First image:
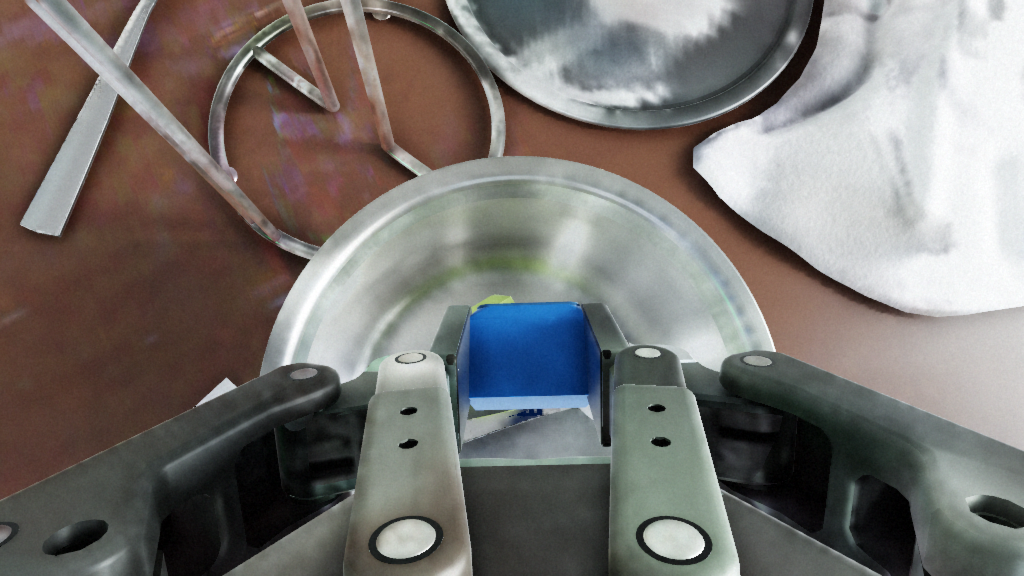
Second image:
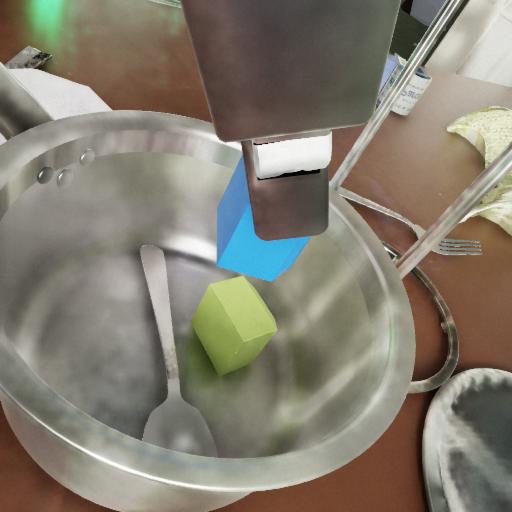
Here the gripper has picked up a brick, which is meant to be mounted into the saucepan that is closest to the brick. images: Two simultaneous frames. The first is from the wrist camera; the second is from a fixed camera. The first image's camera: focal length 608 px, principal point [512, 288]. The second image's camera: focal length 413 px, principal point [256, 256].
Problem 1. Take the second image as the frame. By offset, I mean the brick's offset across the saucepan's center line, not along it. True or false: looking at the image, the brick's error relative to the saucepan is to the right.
True
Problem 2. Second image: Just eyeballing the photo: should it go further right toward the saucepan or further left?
It should go further left.
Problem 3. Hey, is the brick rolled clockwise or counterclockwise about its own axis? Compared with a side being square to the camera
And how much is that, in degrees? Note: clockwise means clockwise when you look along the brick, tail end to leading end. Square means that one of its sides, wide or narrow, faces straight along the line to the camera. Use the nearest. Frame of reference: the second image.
Counterclockwise, 20.2 deg
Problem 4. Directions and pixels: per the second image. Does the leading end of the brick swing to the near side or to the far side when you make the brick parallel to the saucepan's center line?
Far side
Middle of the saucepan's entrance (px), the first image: [528, 402]
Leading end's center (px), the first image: [529, 372]
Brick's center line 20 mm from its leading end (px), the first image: [529, 360]
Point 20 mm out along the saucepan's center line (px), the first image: [536, 397]
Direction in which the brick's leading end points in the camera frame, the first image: [0.03, 0.28, 0.96]
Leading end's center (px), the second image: [244, 243]
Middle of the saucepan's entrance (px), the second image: [219, 241]
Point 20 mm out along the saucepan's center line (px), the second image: [239, 199]
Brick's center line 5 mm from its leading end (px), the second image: [250, 233]
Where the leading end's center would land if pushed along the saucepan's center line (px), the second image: [242, 248]
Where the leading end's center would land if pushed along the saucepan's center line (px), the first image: [528, 372]
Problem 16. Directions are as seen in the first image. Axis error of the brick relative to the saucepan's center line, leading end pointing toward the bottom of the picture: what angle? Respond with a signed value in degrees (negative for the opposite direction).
2.5
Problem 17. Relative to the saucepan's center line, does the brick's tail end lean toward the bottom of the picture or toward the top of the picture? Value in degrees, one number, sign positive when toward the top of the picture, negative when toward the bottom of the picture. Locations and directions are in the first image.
2.5
